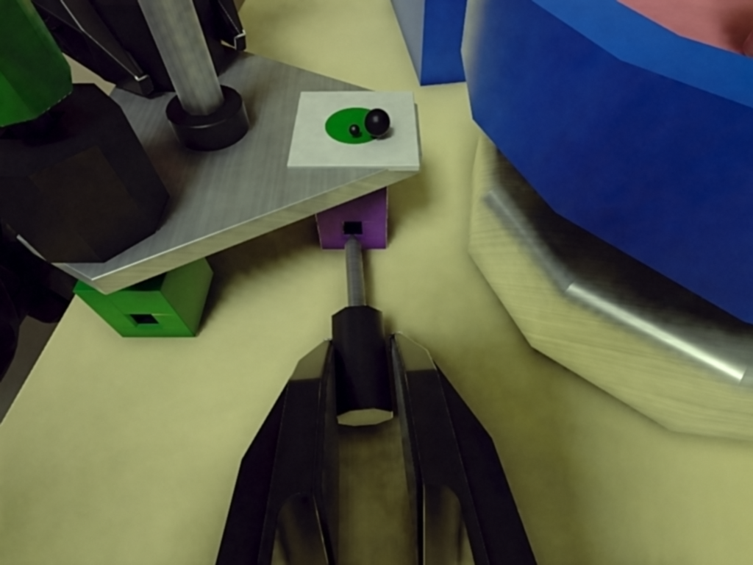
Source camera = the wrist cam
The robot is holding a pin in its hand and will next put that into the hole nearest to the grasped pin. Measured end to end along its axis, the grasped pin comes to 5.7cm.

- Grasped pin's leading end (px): (352, 235)
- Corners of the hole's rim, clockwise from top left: (341, 222), (361, 222), (362, 235), (343, 236)
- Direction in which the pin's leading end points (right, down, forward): [-0.08, -0.84, 0.54]
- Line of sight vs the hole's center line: 48°
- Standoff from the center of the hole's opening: 2.9 mm
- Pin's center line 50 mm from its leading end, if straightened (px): (343, 387)
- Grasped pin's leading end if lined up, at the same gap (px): (352, 236)
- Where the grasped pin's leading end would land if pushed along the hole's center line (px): (352, 229)
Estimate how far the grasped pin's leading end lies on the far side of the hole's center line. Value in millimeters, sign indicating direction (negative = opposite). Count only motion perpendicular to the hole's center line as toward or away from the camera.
-0.2
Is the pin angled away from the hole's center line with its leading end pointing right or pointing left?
Left
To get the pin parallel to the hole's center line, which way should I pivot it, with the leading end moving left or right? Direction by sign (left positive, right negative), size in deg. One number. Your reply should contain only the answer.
-5
